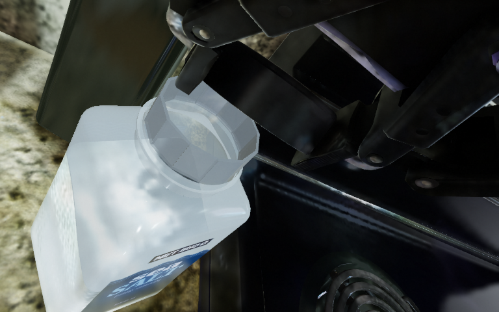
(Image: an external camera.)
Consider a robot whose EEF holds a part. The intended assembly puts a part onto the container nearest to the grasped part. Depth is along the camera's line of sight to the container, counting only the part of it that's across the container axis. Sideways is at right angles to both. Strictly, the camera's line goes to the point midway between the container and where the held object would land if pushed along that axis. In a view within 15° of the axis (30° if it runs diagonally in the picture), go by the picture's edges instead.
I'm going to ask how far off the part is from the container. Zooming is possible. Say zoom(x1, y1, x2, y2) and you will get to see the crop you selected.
zoom(120, 0, 370, 250)
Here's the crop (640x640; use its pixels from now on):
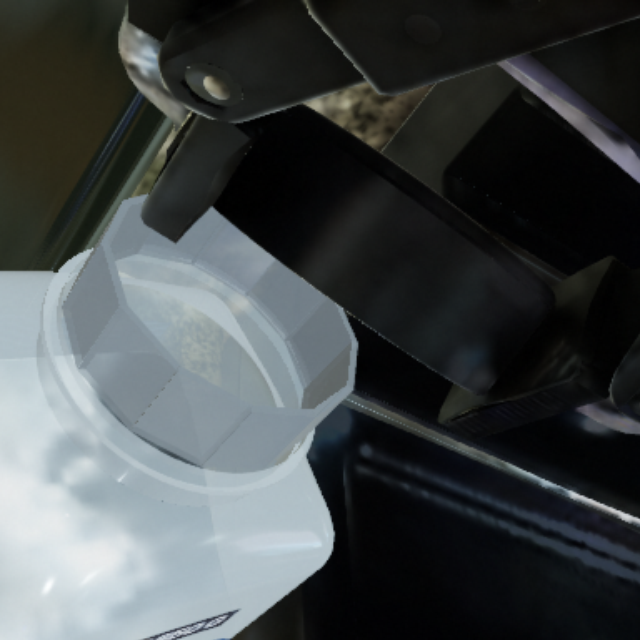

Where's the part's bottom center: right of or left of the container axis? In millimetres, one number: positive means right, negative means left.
12.9

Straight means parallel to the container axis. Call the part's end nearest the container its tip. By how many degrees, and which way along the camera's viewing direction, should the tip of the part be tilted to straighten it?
28° away from the camera
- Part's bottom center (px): [344, 295]
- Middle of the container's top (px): [241, 296]
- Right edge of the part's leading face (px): [481, 393]
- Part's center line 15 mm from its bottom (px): [399, 219]
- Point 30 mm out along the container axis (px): [344, 167]
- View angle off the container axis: 55°
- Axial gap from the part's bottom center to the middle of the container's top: 12.9 mm
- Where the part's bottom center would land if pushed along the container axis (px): [301, 344]
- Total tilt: 28°
